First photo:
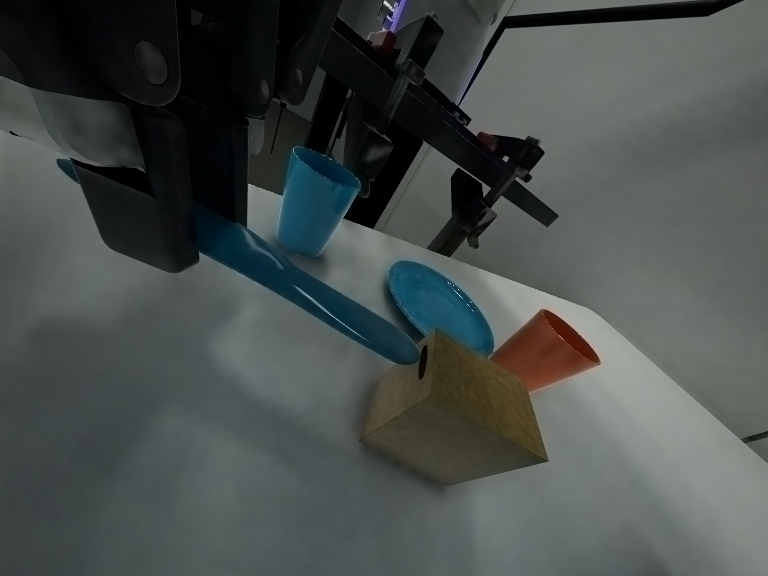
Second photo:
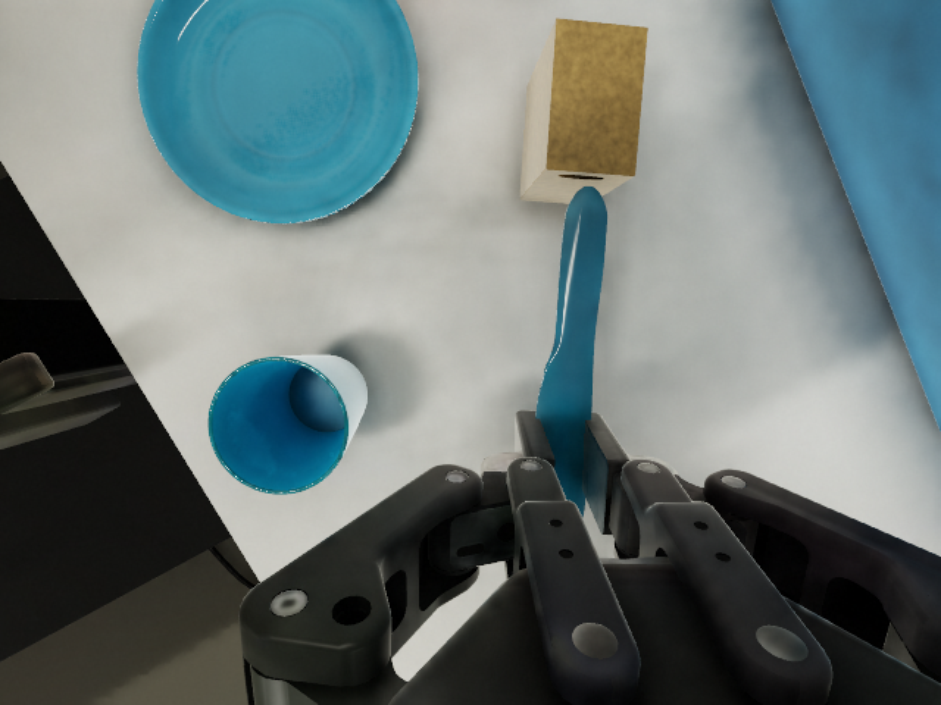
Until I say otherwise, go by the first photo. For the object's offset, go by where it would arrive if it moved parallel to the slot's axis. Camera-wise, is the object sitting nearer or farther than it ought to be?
nearer
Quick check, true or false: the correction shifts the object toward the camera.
False
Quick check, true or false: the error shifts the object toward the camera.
True
